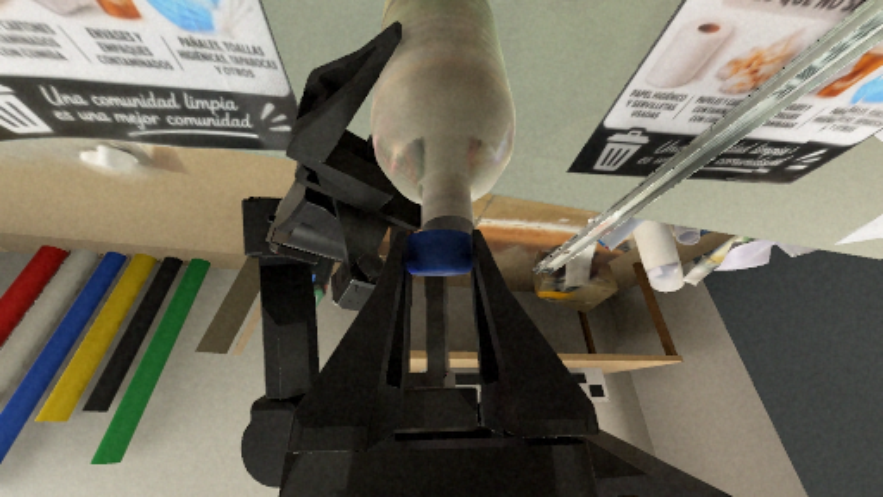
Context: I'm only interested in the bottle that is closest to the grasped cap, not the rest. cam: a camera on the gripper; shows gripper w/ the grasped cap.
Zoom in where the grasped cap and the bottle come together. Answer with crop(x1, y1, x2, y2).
crop(330, 130, 510, 310)
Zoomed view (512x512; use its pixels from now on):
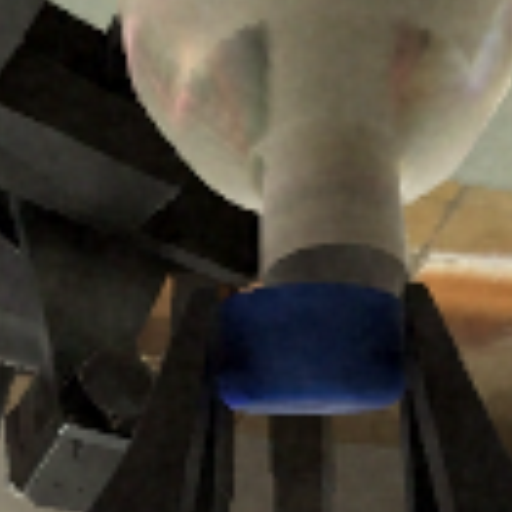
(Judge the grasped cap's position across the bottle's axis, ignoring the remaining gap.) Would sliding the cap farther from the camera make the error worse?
No
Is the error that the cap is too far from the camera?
No
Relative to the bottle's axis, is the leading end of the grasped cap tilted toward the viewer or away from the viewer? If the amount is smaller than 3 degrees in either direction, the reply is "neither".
Toward
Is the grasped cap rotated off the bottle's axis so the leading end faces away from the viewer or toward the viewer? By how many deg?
Toward, 16.3 degrees
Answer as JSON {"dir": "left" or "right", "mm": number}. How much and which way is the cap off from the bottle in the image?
{"dir": "left", "mm": 4.3}
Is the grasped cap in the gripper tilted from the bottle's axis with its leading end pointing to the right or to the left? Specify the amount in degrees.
Right, 0.5 degrees
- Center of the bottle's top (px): (335, 285)
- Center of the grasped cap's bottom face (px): (309, 307)
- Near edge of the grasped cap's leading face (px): (306, 281)
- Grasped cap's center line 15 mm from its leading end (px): (312, 403)
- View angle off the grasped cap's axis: 75.7 degrees
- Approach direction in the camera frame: [-0.03, -0.88, 0.48]
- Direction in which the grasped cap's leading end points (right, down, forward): [-0.03, -0.98, 0.21]
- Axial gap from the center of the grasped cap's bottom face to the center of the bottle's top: 6.2 mm
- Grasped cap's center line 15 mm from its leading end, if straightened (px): (312, 395)
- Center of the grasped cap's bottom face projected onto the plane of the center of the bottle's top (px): (308, 273)
